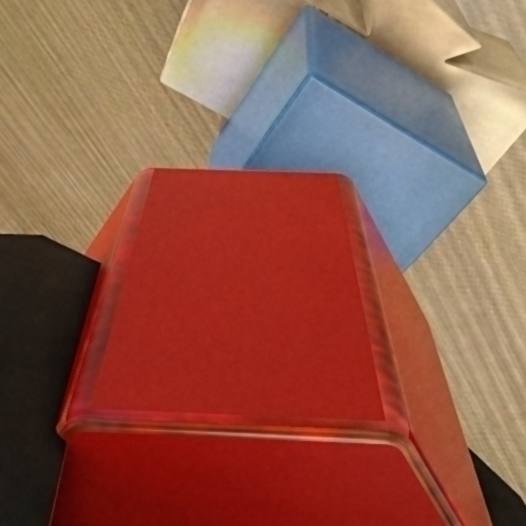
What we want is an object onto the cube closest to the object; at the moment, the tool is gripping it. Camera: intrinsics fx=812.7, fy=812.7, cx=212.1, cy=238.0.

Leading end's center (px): x=238, y=316
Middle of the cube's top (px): x=336, y=210
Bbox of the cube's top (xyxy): [191, 69, 492, 326]
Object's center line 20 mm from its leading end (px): x=234, y=432
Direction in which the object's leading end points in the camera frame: [0.05, -0.49, 0.87]
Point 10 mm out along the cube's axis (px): x=339, y=249
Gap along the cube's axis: 23.7 mm
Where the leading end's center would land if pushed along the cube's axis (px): x=247, y=213
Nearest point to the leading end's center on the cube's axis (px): x=345, y=314
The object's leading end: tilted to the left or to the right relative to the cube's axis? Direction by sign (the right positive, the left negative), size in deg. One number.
-2.1
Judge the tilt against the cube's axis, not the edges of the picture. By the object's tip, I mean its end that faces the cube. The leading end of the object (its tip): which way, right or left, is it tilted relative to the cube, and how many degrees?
Left, 2.1°
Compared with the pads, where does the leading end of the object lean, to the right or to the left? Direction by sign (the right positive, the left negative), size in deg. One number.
0.9
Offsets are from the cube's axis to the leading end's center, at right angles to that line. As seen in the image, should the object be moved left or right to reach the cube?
Right
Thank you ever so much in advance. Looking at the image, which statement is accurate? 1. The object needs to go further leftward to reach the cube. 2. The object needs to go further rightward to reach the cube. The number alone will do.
2
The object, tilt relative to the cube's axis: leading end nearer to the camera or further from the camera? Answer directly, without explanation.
Further
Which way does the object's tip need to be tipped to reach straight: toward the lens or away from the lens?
Toward the lens, by 3.8°.
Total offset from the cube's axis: 12.7 mm
